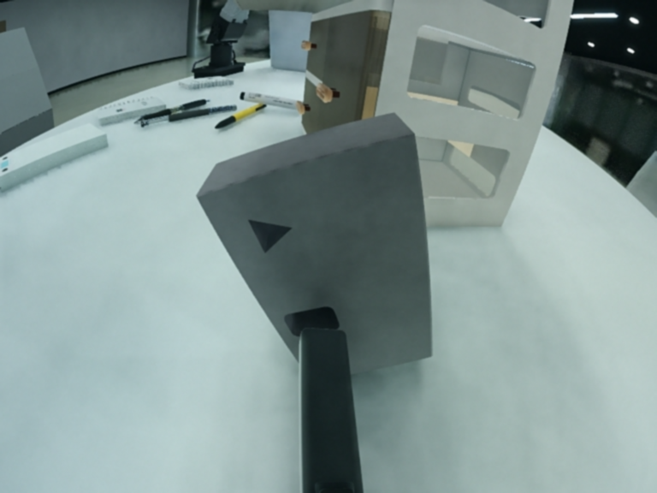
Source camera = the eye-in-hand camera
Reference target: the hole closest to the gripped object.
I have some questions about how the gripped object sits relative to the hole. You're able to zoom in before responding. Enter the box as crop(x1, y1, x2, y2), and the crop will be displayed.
crop(220, 253, 460, 493)
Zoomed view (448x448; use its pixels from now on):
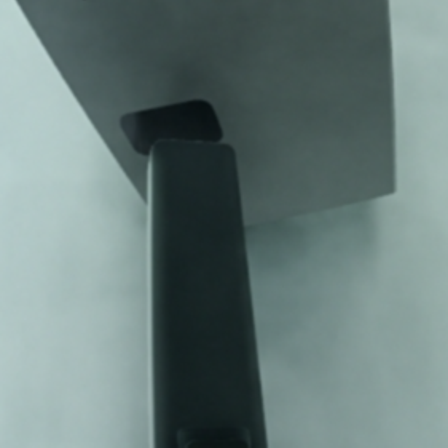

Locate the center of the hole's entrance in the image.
(171, 129)

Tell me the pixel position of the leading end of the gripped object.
(190, 153)

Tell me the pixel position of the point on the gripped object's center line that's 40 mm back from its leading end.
(204, 405)

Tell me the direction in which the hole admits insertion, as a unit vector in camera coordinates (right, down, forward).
[-0.04, -0.62, 0.79]

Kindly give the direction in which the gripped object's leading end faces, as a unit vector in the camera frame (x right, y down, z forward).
[-0.05, -0.60, 0.80]

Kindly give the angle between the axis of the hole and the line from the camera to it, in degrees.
52.0°

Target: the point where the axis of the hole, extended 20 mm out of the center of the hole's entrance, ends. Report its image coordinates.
(173, 234)

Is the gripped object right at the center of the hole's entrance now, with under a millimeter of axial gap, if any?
No

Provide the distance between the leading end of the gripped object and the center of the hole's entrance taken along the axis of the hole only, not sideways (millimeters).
6.6 mm

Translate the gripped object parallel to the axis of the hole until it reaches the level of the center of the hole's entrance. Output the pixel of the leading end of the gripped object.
(189, 121)

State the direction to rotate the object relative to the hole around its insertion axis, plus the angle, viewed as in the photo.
counterclockwise, 22.9°

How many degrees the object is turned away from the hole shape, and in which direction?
22.9° clockwise

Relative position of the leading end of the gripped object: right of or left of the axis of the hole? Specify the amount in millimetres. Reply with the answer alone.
Right, 3.0 mm

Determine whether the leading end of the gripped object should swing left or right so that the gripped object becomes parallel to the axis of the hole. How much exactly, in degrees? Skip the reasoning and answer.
Right, 0.4°

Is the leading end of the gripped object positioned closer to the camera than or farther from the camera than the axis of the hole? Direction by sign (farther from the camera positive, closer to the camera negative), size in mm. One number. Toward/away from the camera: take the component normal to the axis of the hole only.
-2.1

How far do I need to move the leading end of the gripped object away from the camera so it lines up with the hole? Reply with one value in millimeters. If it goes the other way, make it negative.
2.1

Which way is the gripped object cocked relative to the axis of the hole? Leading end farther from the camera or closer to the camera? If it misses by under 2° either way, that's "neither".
neither

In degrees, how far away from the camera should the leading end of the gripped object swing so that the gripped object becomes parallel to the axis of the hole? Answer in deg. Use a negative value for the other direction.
-0.9
